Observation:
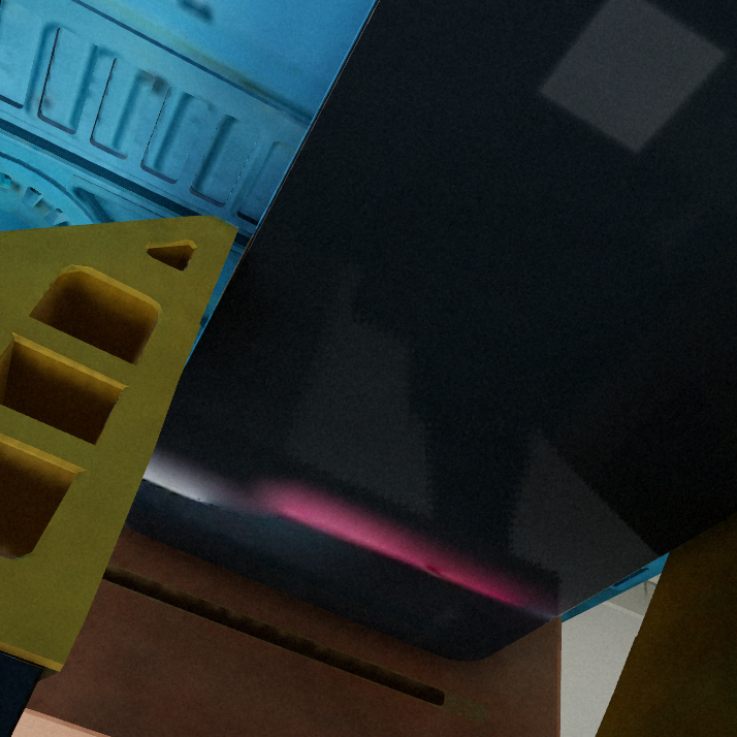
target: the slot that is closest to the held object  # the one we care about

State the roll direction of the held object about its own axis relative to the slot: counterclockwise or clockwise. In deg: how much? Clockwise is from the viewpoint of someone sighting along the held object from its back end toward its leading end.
1 deg clockwise

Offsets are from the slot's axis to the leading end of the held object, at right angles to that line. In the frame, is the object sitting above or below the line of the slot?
Above

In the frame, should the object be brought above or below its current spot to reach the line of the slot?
Below

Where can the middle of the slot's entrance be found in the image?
[260, 630]

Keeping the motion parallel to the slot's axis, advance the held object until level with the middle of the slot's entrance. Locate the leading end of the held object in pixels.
[292, 598]

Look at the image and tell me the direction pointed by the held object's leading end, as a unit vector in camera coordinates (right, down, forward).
[-0.43, 0.57, 0.70]

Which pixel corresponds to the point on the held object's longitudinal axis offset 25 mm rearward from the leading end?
[350, 542]

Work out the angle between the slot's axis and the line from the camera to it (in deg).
27

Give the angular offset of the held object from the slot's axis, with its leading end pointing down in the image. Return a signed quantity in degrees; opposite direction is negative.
1

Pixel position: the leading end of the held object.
[296, 594]

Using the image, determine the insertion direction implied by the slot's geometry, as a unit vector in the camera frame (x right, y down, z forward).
[-0.43, 0.56, 0.71]

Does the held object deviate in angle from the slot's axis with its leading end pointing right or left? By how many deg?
0 deg
